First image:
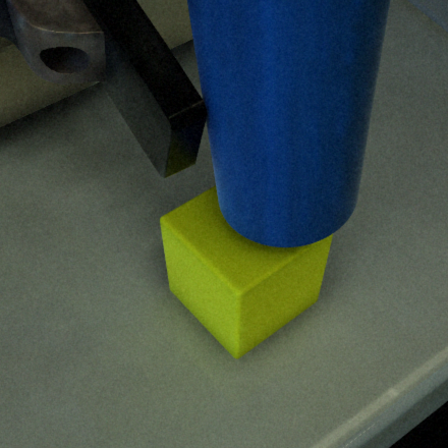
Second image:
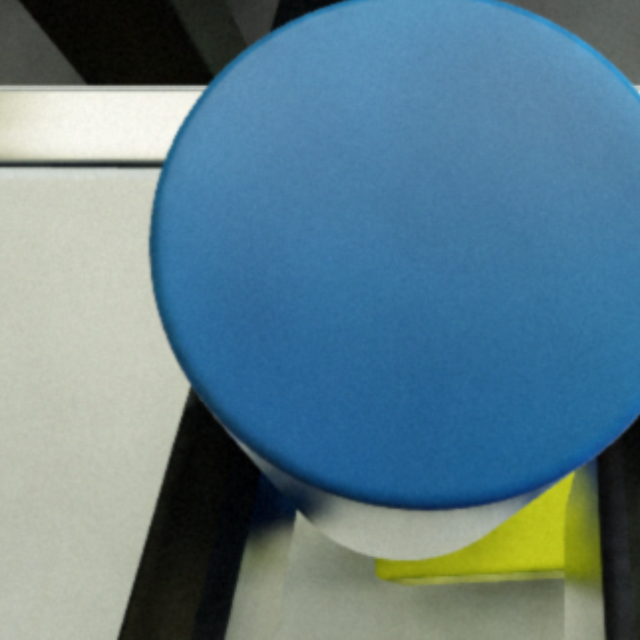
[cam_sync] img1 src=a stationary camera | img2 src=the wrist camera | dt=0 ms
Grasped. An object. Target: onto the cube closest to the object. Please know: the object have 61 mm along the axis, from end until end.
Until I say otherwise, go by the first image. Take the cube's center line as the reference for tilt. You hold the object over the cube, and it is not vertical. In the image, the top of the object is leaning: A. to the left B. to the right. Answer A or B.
A
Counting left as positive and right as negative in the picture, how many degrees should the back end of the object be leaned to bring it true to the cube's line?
-6°
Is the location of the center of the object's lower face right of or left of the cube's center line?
right
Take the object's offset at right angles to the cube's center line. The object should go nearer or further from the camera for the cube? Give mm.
Nearer, 5 mm.
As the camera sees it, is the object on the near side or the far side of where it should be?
the far side
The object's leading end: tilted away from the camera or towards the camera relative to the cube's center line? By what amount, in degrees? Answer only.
4° away
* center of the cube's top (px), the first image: [245, 222]
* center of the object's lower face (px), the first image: [287, 193]
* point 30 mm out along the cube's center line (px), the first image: [251, 104]
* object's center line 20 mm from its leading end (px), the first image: [285, 119]
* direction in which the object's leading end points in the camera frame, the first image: [0.14, 0.53, 0.84]
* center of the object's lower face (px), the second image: [408, 418]
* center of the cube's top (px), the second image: [495, 445]
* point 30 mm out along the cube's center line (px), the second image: [491, 389]
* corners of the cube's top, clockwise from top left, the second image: [368, 330], [610, 318], [631, 568], [372, 581]
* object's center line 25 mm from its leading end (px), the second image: [417, 370]
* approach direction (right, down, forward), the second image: [0.02, 0.31, 0.95]
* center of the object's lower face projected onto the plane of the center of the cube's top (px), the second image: [412, 426]
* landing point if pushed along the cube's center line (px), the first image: [285, 209]
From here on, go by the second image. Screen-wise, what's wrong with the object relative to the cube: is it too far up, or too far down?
It's too far up on the screen.
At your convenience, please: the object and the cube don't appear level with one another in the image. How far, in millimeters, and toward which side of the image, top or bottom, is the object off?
Toward the top, 2 mm
